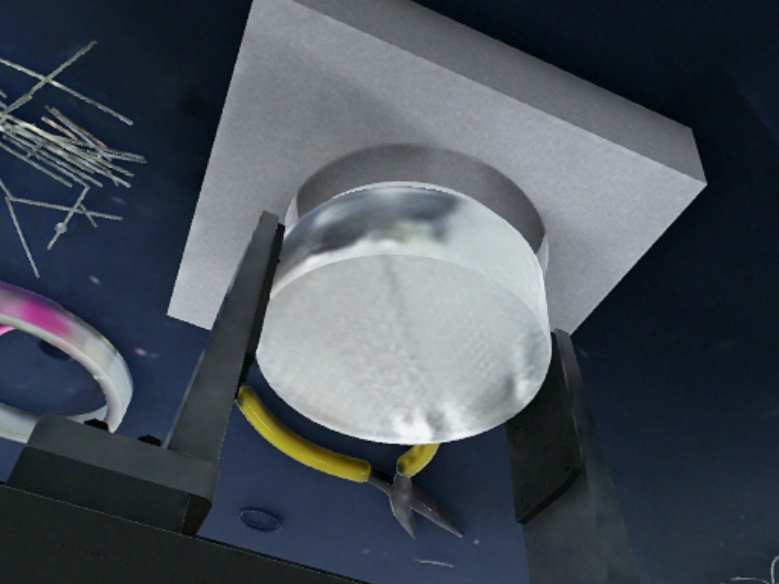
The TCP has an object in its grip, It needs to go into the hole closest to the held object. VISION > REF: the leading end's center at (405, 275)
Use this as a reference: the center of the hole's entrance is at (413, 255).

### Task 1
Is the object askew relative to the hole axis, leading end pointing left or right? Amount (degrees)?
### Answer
3° left

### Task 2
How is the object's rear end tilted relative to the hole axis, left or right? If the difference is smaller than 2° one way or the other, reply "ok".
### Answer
right
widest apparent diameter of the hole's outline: 266 px
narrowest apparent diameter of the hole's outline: 199 px
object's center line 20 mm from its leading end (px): (401, 331)
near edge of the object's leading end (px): (420, 182)
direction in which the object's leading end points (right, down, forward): [0.07, -0.71, 0.70]
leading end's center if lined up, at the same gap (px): (410, 276)
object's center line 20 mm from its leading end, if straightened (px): (396, 330)
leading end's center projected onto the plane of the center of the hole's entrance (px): (409, 255)
